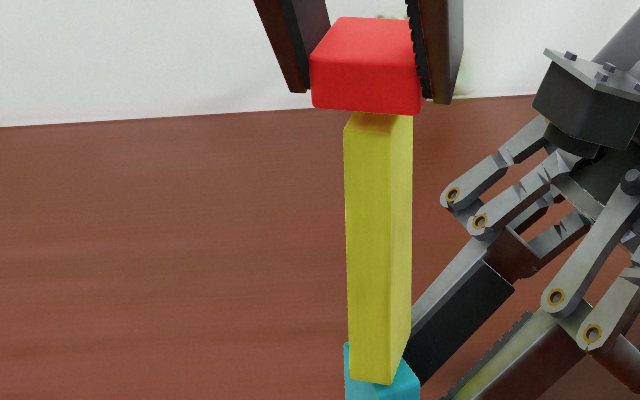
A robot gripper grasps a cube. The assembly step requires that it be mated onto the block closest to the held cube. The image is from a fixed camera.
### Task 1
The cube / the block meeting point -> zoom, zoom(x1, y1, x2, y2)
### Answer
zoom(260, 0, 470, 210)
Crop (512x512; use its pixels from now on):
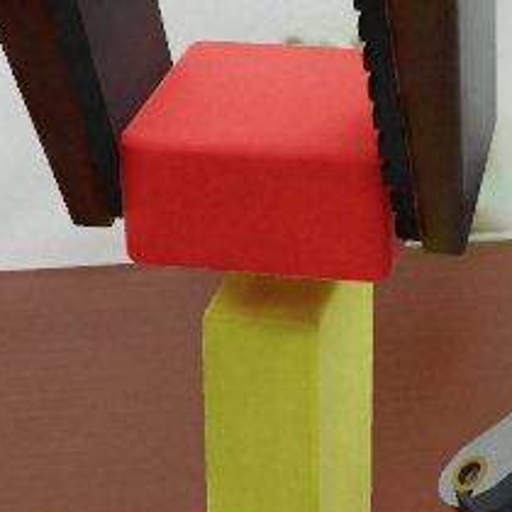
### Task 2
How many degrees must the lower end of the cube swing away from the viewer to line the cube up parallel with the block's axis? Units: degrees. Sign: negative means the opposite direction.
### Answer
1.0
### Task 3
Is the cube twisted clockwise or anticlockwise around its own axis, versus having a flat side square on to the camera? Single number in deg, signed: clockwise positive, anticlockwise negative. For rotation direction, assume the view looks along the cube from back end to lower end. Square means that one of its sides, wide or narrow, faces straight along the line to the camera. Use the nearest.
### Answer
15.5
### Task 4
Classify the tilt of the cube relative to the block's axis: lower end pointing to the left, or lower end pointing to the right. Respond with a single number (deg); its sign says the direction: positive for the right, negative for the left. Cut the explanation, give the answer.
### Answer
1.1
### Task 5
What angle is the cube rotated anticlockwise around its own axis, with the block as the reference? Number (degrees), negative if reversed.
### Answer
-0.1
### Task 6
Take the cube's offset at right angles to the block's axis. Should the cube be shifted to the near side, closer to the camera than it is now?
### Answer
No
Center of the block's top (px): [290, 262]
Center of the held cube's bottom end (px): [287, 219]
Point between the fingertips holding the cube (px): [281, 157]
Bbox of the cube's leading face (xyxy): [121, 157, 445, 288]
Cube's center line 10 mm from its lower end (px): [284, 136]
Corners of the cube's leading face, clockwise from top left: [197, 157], [445, 173], [388, 288], [121, 267]
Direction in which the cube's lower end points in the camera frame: [0.06, 0.86, 0.51]
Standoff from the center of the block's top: 6.7 mm
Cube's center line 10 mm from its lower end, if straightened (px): [286, 137]
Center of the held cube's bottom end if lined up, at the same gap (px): [289, 209]
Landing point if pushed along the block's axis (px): [288, 273]
